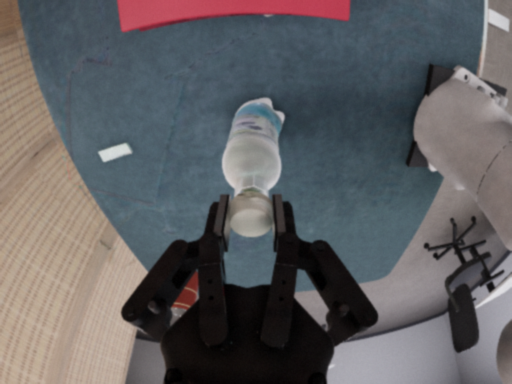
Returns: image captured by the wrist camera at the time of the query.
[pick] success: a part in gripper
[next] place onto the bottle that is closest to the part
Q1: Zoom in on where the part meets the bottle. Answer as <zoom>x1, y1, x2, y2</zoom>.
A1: <zoom>200, 150, 300, 250</zoom>
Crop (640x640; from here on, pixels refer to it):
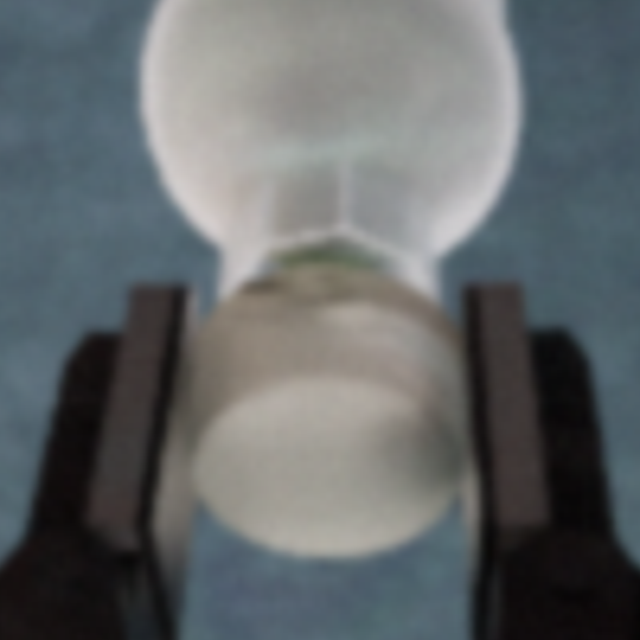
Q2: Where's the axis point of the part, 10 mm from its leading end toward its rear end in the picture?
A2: [327, 429]
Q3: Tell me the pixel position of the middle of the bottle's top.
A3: [331, 309]
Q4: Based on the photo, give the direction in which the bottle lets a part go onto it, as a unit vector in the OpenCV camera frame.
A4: [0.01, -0.66, 0.75]
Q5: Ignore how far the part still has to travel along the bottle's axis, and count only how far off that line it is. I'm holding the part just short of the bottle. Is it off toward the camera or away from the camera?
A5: It's off away from the camera.
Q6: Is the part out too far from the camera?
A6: Yes
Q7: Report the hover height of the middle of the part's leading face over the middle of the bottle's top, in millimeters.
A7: 7.6 mm
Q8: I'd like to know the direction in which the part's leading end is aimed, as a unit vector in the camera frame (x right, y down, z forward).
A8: [0.02, -0.66, 0.75]
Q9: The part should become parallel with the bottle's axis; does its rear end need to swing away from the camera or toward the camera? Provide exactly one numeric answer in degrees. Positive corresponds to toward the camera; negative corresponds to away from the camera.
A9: 1
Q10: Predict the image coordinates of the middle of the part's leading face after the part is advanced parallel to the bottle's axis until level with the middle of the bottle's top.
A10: [331, 321]
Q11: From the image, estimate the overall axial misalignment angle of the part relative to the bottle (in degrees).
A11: 1 degree
